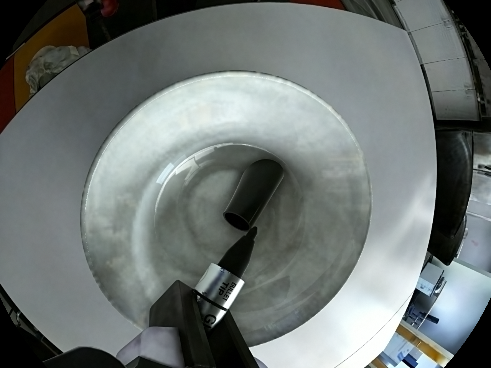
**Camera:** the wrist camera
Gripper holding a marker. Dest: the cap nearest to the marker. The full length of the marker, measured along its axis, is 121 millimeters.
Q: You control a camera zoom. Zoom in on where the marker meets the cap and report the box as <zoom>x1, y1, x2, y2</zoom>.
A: <zoom>190, 170, 300, 280</zoom>
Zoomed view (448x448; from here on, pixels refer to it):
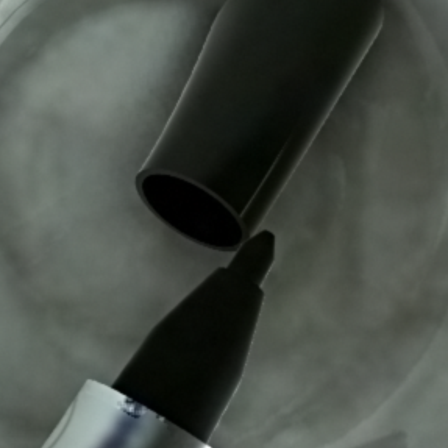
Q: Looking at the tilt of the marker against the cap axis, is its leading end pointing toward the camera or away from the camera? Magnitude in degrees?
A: 4° toward
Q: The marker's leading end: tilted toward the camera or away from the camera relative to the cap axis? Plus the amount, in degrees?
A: 4° toward
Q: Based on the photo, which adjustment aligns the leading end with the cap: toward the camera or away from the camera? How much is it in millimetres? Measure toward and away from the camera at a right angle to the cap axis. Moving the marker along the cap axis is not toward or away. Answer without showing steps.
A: 7.9 mm away
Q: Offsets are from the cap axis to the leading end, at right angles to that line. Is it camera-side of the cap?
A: Yes.
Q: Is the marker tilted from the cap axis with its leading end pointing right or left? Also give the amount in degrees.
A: 1° right
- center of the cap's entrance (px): (191, 211)
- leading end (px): (270, 232)
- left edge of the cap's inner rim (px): (142, 182)
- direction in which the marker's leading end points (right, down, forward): [0.49, -0.70, 0.53]
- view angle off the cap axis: 66°
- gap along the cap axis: 0.9 mm
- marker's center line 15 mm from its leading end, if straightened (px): (203, 348)
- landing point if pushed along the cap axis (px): (273, 225)
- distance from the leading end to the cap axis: 11.8 mm
